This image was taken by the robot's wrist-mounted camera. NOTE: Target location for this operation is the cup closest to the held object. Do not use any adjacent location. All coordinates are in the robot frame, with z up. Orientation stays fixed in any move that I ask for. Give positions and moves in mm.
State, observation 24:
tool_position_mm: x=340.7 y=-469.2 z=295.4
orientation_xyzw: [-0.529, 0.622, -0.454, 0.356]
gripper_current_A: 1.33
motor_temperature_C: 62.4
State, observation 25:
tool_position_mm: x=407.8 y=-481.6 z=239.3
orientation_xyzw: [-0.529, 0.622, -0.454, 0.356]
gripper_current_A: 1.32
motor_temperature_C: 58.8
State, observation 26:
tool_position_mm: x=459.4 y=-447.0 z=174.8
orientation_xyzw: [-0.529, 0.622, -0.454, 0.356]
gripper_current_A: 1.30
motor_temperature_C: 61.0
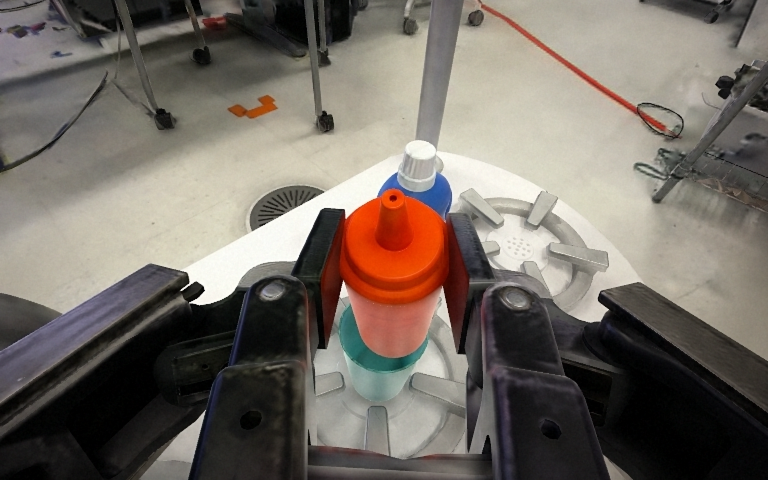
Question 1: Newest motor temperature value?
61.0 C
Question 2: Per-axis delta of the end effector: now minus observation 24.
x=118.7 y=22.2 z=-120.6
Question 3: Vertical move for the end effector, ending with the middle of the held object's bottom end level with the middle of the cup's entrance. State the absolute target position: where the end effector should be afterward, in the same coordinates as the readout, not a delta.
x=459.4 y=-447.0 z=159.3
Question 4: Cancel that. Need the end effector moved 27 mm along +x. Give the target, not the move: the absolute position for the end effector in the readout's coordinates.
x=486.4 y=-447.0 z=174.8
